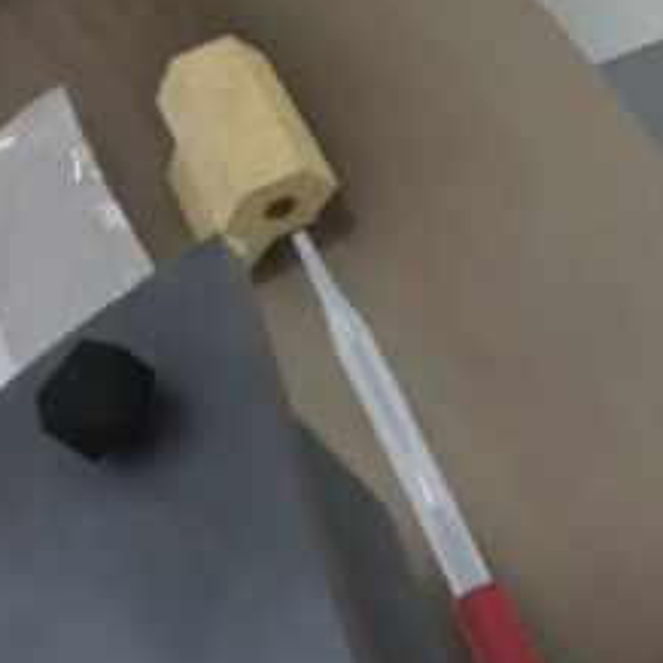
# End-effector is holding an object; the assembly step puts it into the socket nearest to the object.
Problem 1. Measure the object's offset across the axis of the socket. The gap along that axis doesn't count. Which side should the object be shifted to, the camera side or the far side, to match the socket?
The camera side, 2.9 mm.
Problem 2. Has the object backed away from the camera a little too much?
Yes
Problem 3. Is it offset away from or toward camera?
Away
